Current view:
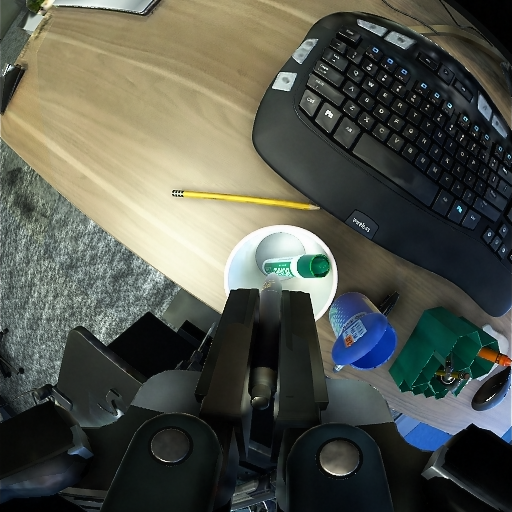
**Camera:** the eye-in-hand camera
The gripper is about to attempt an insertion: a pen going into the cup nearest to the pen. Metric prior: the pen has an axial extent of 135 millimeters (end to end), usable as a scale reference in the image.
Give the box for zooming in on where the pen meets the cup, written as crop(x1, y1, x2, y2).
crop(120, 160, 340, 380)
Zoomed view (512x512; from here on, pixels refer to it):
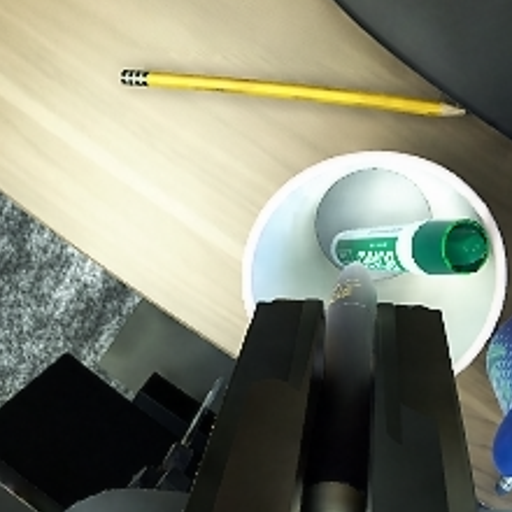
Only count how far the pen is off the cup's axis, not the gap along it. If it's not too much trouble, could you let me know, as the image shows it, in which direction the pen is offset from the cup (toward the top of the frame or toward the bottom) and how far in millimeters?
Toward the top of the frame, 12.1 mm
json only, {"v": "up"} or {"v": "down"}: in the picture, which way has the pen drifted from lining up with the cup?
{"v": "up"}
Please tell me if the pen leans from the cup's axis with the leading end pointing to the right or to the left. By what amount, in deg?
0.5° left
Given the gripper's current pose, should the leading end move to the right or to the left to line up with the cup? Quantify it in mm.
5.6 mm right
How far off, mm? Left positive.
5.6 mm
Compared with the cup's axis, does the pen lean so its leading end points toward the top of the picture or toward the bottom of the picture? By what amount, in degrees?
6.4° down
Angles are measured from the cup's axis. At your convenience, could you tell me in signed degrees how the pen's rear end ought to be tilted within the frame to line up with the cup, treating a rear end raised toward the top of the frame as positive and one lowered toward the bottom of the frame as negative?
-6.4°
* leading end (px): [356, 270]
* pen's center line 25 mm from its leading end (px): [355, 286]
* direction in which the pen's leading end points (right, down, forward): [0.08, -0.08, 0.99]
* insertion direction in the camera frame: [0.09, -0.19, 0.98]
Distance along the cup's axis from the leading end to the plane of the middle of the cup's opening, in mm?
Hard to tell at this size: probably 20 to 41 mm. A closer look would help.
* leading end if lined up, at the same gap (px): [375, 311]
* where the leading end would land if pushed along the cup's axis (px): [358, 249]
